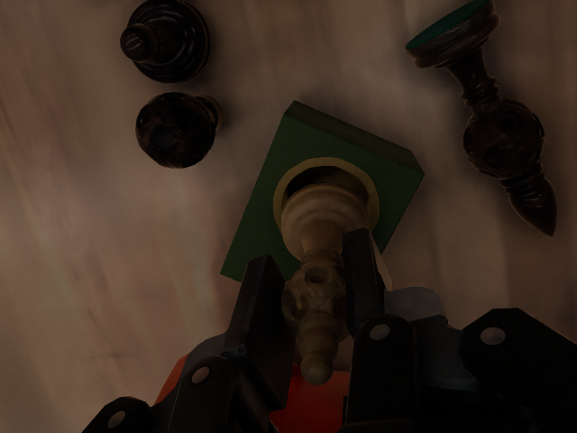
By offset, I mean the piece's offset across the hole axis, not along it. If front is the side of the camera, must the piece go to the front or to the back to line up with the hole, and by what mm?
To the front, 2.9 mm.

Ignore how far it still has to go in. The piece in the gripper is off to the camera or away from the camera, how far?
Away from the camera, 2.9 mm.

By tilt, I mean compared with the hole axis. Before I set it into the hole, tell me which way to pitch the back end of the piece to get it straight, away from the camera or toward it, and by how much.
Toward the camera by 9°

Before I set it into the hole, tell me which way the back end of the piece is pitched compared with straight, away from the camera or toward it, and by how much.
Away from the camera by 9°

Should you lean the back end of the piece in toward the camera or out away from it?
toward
